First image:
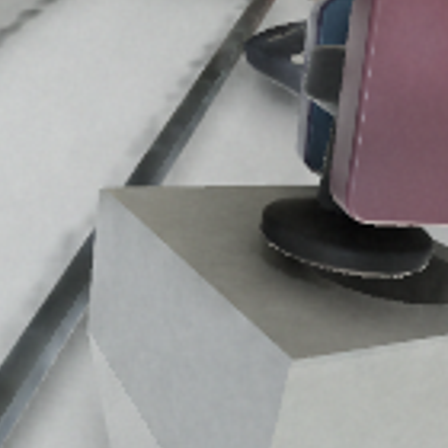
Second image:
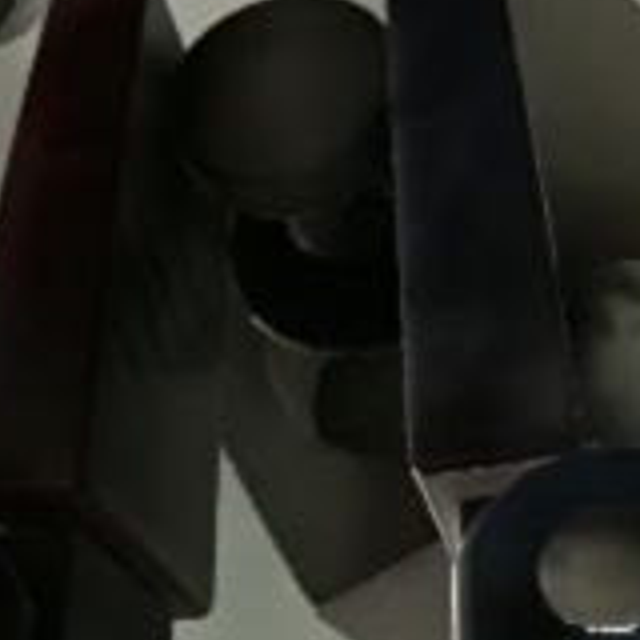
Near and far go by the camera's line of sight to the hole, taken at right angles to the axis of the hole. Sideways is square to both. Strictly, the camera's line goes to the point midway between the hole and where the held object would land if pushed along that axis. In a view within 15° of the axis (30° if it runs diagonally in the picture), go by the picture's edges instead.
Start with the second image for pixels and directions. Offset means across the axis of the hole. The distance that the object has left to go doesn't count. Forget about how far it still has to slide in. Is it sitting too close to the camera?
No
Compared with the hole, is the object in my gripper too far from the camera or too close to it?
It's too far from the camera.
